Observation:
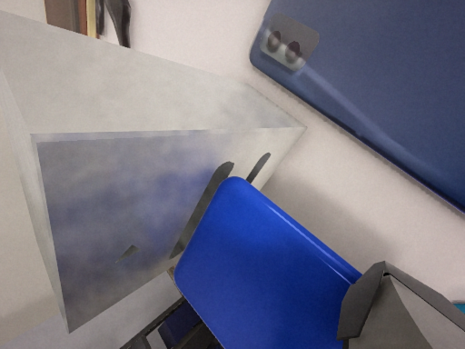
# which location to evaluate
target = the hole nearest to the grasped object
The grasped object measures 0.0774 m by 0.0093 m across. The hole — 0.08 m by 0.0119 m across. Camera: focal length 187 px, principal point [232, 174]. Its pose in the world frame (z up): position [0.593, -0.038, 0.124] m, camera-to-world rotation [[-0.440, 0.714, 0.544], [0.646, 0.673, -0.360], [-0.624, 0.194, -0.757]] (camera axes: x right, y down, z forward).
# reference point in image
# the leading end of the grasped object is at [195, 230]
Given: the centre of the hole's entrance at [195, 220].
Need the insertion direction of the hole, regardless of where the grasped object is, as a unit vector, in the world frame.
[0.00, -1.00, 0.00]
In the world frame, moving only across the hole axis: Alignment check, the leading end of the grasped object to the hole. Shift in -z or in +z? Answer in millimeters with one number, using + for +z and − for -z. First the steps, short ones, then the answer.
Move right ≈ 2.9 mm, along [-0.58, 0.00, -0.82]
Move away from the camera ≈ 0.1 mm, along [0.82, 0.00, -0.58]
z: 2.9 × -0.82 + 0.1 × -0.58 = -2.4 mm
=> -2.4
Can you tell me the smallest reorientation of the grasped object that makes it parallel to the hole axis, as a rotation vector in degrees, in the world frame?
[4, 0, -5]
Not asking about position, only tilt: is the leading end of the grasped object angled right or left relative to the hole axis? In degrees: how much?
6° left
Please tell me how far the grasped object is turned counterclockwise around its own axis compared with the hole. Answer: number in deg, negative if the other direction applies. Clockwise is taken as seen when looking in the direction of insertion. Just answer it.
-7
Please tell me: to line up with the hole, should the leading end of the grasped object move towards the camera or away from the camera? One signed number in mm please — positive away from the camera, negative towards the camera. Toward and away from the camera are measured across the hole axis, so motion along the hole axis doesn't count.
0.1
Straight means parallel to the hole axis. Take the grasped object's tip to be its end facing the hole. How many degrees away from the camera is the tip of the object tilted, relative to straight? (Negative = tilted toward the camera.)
2°
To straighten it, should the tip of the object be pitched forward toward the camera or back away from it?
The tip should be pitched forward toward the camera.
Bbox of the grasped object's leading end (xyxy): [170, 174, 229, 273]
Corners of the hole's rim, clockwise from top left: [218, 163], [238, 159], [182, 252], [166, 262]
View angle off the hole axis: 72°
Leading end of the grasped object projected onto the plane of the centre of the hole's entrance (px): [191, 223]
